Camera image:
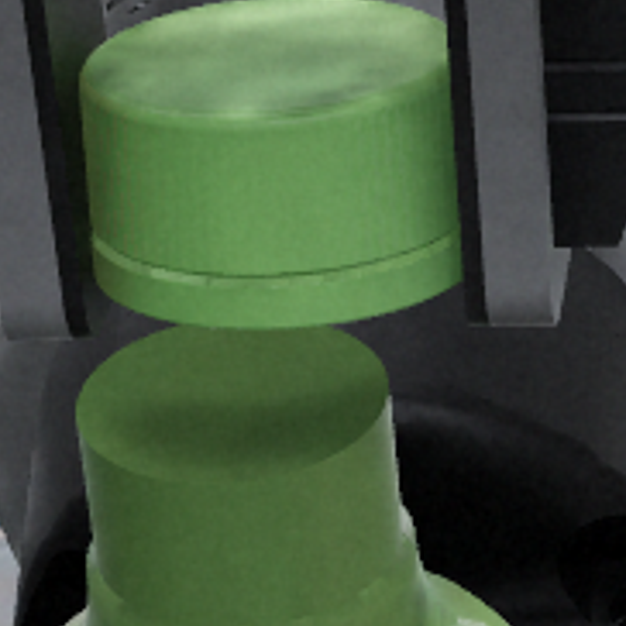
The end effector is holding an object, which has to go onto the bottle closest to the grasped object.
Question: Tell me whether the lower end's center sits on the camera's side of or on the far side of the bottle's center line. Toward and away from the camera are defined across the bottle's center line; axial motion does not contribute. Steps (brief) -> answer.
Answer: Lower end at (290, 259), bottle at (232, 396)
Gap along the axis ≈ 16.2 mm
Pushed straight on, it lands at (311, 435)
Its miss has a component of 47.3 px towards the camera
Scale that way ≈ 6.69 px/mm
Offset = 47.3 / 6.69 = 7.1 mm
So: camera's side
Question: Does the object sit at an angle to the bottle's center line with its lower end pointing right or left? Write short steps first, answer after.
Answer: Lower end at (290, 259)
10 mm back along its center line: (280, 137)
If it were straight, that would be at (277, 147)
The difference has a component of 4.3 px right
At about 13.08 px/mm, that's 4.3 / 13.08 = 0.3 mm
Its back end leans asin(0.3 / 10) = 2° that way, so its lower end points left
So: left
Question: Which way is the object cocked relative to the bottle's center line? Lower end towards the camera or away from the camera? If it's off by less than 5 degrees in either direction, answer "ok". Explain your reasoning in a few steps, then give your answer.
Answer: If it were straight, the object would be seen about 59° from end-on
It's seen about 70° from end-on
Its back end leans 70 - 59 = 11° away from the camera, so its lower end points towards the camera
So: towards
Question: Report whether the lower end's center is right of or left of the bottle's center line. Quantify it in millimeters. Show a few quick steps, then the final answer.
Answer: Lower end at (290, 259), bottle at (232, 396)
Gap along the axis ≈ 16.2 mm
Pushed straight on, it lands at (311, 435)
Its miss has a component of 73.7 px right
Scale that way ≈ 12.55 px/mm
Offset = 73.7 / 12.55 = 5.9 mm
So: right, 5.9 mm
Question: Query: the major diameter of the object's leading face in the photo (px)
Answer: 393 px
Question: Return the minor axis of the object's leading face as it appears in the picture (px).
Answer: 137 px
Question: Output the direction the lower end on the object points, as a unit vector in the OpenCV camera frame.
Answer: [0.04, 0.89, 0.44]
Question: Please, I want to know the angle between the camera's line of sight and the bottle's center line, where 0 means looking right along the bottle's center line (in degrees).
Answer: 58 degrees
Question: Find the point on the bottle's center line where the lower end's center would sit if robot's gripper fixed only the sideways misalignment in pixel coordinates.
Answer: (210, 222)
